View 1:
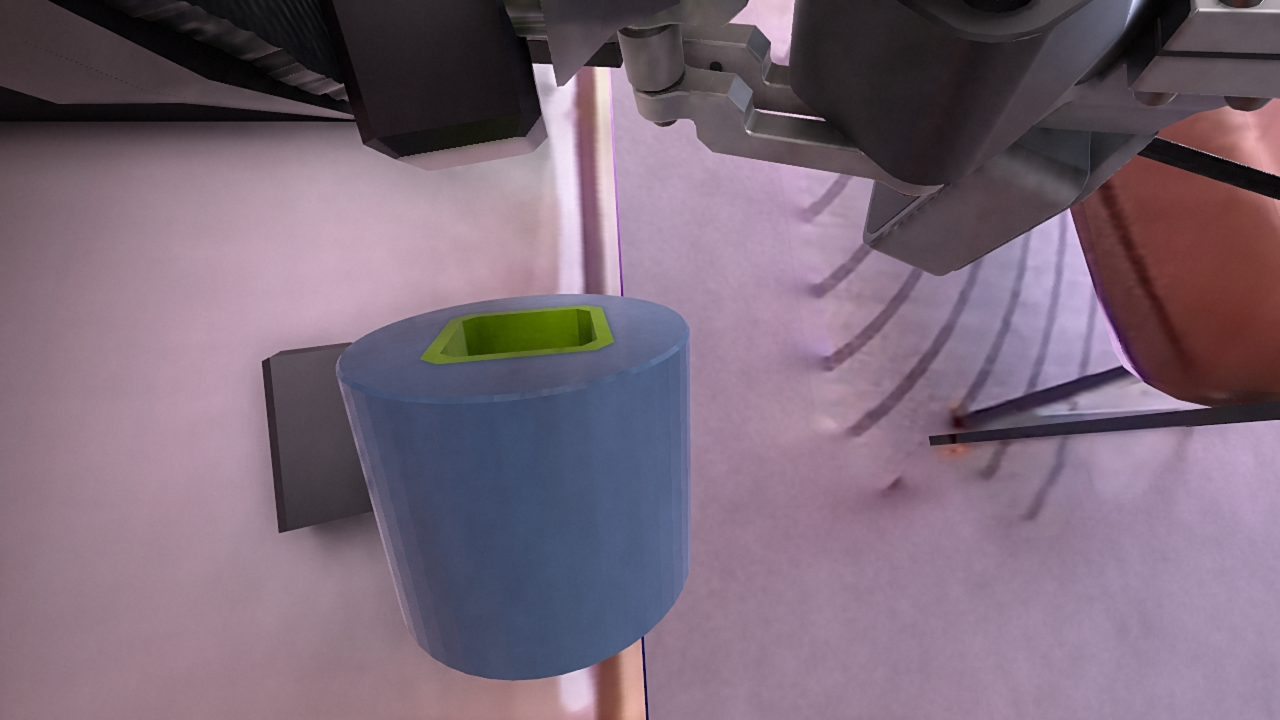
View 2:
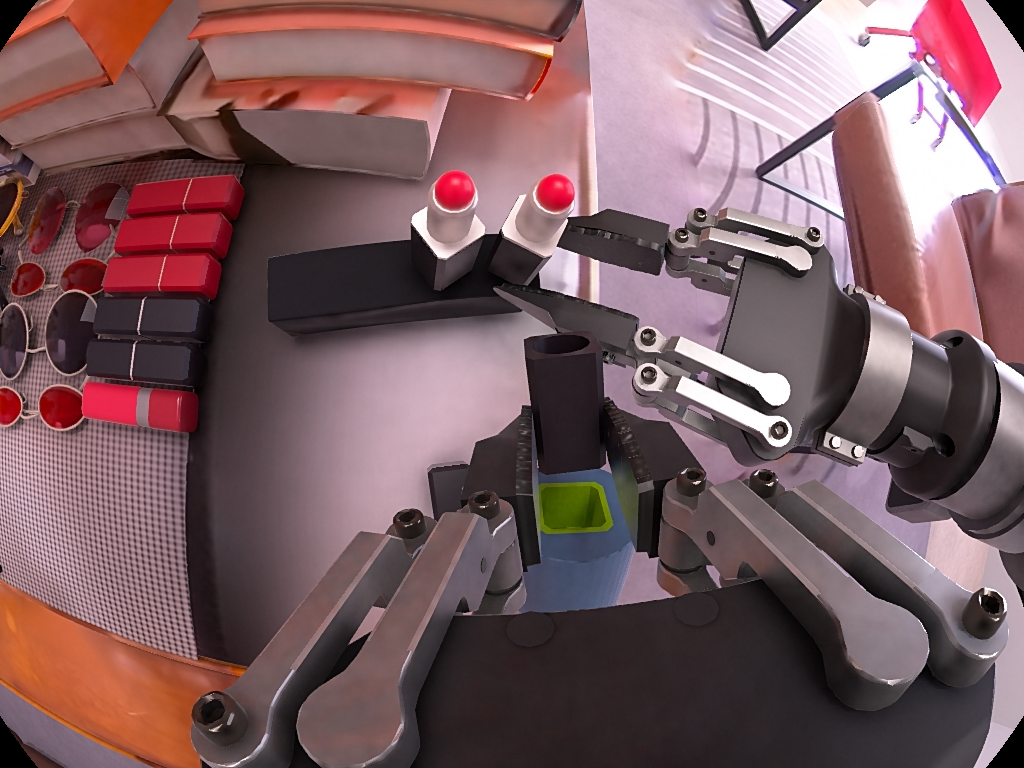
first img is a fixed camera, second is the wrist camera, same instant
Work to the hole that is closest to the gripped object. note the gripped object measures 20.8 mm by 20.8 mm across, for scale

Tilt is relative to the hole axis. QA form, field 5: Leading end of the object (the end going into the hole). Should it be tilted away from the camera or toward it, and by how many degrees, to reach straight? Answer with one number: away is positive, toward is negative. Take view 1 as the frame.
5°

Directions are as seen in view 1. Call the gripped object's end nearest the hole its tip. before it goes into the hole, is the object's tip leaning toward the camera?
yes

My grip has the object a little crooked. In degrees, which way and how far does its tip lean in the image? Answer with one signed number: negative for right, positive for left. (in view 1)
-7°

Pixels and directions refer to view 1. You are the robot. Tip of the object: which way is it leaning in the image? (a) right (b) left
a

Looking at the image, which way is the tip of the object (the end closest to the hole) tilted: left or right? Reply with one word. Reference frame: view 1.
right

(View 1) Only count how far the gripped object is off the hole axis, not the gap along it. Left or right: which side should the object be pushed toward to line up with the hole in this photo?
right

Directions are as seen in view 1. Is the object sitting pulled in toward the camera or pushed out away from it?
Pulled in toward the camera, 3.7 mm.

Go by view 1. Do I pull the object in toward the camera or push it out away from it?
Push it out away from the camera, 3.7 mm.
